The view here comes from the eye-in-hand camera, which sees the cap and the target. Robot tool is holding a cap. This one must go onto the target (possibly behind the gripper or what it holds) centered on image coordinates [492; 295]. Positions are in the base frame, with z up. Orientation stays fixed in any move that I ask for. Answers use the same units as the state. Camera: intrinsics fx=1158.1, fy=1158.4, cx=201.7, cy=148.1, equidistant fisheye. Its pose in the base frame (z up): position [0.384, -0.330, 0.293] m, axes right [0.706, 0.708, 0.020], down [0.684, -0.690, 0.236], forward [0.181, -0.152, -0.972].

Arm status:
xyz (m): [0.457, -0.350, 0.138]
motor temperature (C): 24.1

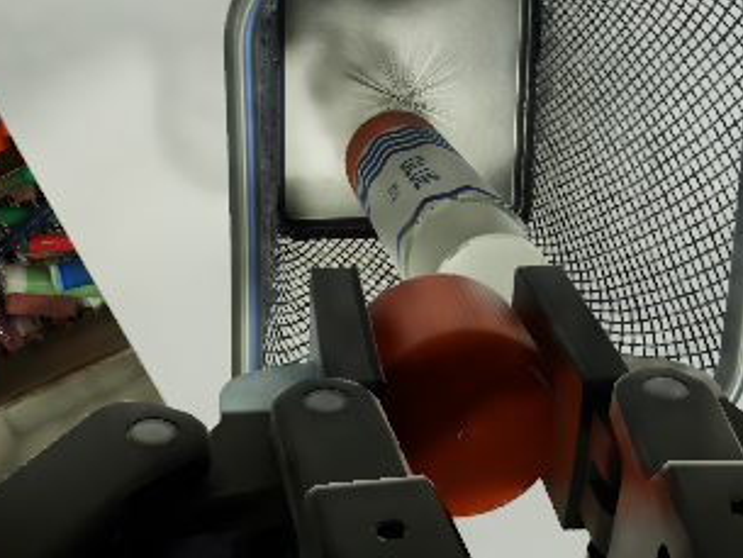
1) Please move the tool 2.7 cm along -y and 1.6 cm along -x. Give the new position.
[0.441, -0.377, 0.138]
